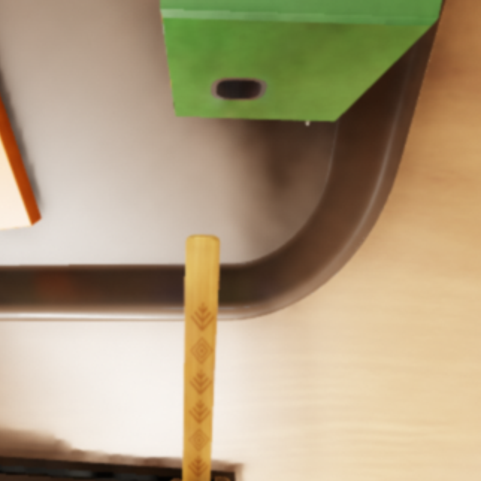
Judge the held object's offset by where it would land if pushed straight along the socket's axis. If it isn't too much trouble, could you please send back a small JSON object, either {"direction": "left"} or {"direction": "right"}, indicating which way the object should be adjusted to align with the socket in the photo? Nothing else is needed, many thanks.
{"direction": "right"}
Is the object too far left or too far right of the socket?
left
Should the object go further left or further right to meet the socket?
right
